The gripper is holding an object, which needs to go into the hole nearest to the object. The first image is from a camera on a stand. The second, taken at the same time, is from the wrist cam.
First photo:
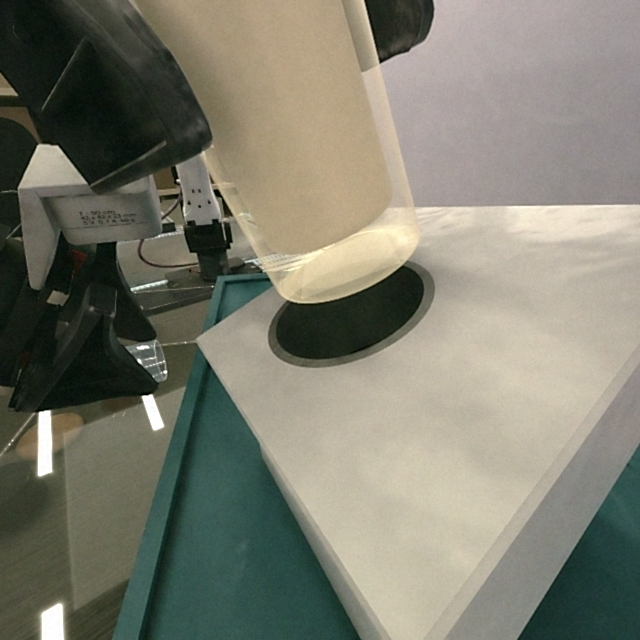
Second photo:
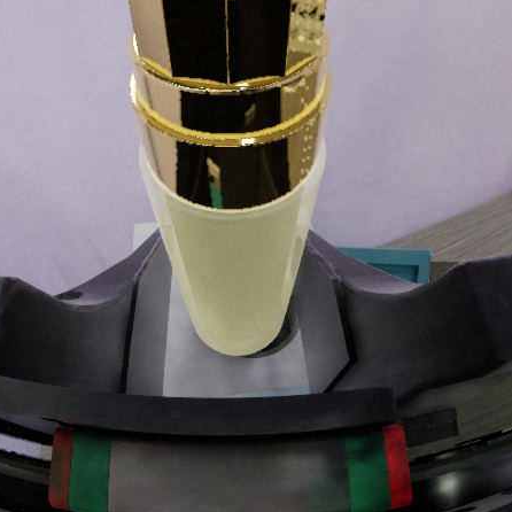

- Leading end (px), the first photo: [345, 260]
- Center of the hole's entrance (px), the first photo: [344, 303]
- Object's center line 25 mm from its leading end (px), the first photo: [308, 170]
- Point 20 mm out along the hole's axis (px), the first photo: [317, 239]
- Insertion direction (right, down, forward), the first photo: [0.38, 0.76, 0.53]
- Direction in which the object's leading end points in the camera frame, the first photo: [0.39, 0.76, 0.52]
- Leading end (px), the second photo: [237, 312]
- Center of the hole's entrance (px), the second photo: [252, 310]
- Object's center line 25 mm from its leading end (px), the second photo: [237, 292]
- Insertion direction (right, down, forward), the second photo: [0.01, 0.65, 0.76]
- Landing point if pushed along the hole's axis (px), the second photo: [238, 319]
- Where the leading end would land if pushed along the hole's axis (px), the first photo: [355, 286]
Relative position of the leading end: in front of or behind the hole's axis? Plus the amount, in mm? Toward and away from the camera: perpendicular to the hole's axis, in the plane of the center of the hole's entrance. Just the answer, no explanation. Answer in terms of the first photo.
6.7 mm behind
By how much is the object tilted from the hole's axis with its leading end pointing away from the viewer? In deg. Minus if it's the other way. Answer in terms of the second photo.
1
